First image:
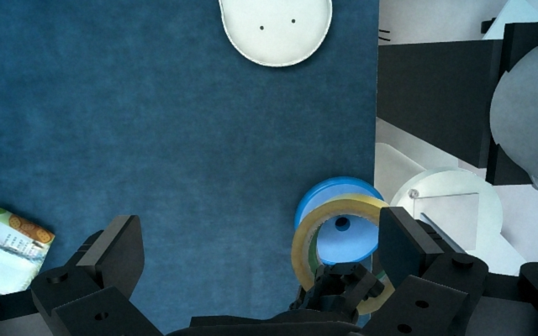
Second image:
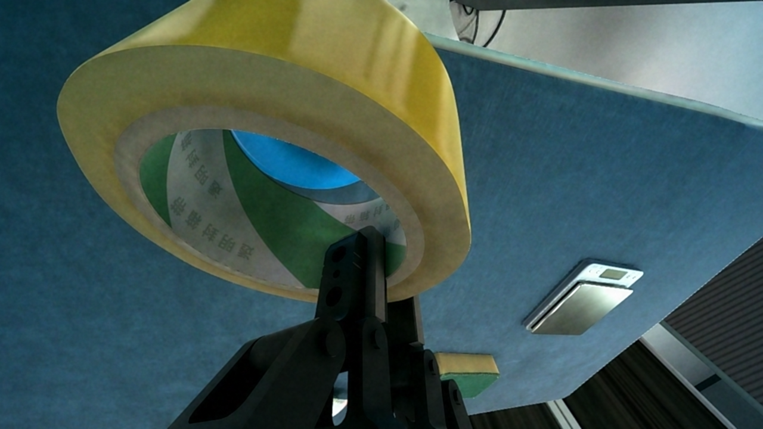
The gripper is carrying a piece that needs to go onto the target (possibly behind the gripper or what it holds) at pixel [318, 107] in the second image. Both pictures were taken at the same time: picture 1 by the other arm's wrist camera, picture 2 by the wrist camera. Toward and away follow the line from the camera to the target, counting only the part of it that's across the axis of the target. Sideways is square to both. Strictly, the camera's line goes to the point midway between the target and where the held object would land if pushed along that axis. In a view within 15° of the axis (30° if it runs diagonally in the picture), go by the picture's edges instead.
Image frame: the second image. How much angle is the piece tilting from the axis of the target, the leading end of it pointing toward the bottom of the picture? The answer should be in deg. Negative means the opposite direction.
-16
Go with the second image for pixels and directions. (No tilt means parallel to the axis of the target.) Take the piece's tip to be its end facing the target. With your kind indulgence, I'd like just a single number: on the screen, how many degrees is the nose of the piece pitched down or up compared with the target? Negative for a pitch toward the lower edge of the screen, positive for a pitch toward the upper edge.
+16°
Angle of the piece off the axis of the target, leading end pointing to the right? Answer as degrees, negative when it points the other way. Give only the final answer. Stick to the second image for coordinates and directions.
18
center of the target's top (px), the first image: (342,224)
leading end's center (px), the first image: (353,245)
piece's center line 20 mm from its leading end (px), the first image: (351,249)
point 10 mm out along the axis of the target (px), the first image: (344,228)
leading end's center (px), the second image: (321,141)
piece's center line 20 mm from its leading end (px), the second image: (307,176)
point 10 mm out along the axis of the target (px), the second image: (319,112)
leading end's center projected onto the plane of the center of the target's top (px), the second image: (319,108)
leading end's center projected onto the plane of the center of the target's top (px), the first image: (342,224)
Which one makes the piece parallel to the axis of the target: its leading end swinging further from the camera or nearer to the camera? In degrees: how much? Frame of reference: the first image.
nearer, 22 degrees
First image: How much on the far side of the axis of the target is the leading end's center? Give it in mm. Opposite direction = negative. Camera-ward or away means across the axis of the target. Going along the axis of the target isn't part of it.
0.2
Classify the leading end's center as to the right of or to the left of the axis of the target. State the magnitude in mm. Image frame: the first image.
left, 0.4 mm
